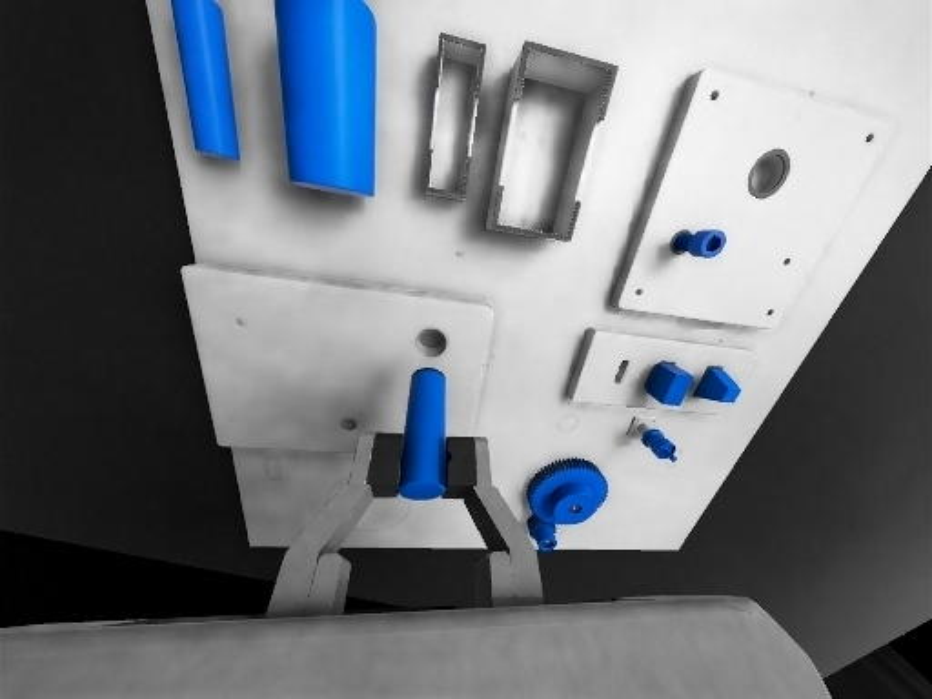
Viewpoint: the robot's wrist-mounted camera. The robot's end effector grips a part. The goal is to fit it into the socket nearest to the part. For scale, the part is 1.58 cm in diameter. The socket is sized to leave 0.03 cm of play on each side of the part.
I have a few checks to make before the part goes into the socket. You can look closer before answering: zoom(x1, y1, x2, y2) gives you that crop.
zoom(330, 290, 540, 500)
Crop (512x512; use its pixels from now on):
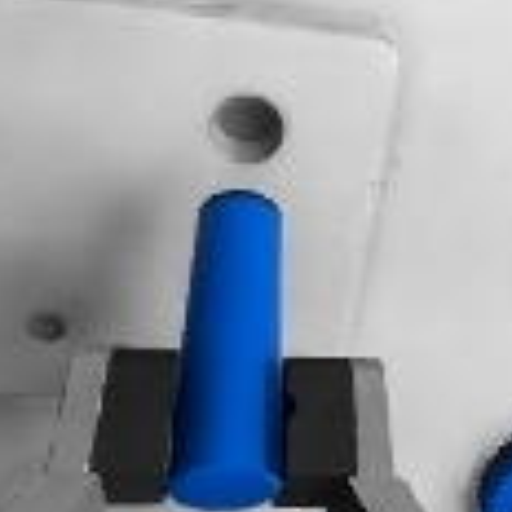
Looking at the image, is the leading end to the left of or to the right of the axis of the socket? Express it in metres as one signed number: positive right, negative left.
-0.0002
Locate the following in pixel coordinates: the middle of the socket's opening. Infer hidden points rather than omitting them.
(246, 130)
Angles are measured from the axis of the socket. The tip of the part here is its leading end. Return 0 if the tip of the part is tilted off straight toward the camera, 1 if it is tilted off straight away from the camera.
0
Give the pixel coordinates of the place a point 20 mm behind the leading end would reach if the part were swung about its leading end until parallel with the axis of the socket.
(236, 275)
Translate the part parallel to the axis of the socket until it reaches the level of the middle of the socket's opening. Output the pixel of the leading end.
(244, 150)
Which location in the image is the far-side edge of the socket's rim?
(244, 164)
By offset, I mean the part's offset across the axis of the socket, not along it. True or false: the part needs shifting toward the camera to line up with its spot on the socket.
True
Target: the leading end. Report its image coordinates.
(240, 216)
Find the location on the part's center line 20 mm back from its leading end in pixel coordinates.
(234, 307)
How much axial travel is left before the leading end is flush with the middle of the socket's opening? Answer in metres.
Hard to tell from this far: probably 0.0200 to 0.0370 m. A closer look would help.
